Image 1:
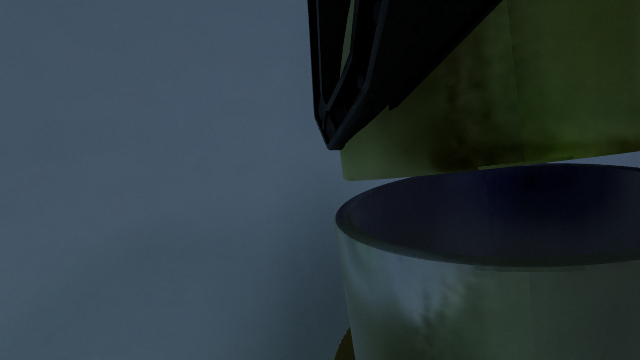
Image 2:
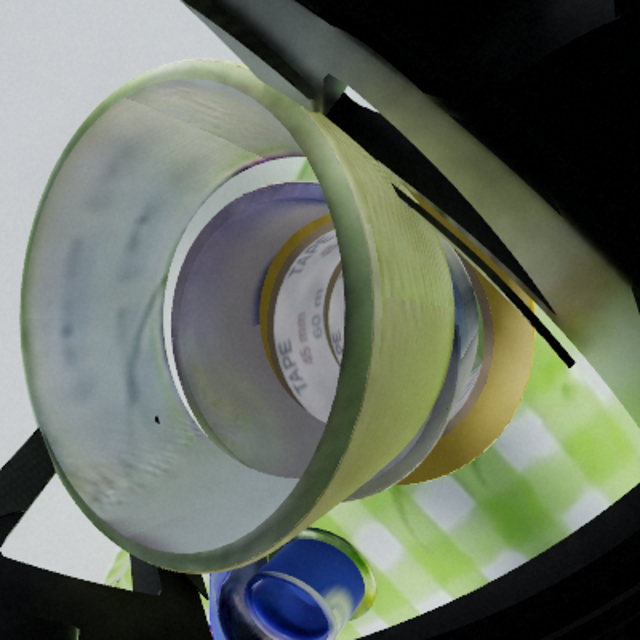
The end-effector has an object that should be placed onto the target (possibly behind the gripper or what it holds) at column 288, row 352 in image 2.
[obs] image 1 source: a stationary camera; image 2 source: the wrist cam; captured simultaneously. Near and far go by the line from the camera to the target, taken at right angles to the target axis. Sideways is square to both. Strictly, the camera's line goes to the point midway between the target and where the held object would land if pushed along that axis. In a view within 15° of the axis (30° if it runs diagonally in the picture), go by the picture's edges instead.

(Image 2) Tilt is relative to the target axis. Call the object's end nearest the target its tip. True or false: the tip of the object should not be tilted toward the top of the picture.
False
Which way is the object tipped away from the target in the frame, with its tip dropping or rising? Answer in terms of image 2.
dropping
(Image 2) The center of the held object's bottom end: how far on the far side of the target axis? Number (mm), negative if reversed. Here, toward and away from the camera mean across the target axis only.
-3
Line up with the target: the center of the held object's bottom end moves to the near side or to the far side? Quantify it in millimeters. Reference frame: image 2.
3 mm to the far side
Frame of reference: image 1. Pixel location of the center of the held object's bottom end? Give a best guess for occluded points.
[493, 161]
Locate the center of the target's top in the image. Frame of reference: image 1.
[497, 195]
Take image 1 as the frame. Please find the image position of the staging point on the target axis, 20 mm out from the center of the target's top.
[491, 117]
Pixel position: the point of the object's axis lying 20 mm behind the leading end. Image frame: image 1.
[485, 89]
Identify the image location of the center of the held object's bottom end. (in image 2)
[272, 317]
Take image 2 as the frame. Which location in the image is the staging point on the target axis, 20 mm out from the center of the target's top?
[240, 371]
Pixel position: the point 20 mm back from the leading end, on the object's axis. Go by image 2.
[214, 316]
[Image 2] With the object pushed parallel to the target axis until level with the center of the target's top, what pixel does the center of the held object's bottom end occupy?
[288, 313]
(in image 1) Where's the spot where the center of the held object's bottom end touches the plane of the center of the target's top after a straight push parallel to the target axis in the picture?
[495, 186]
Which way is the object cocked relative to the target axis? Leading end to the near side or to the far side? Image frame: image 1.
Near side
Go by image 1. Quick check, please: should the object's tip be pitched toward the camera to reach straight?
No
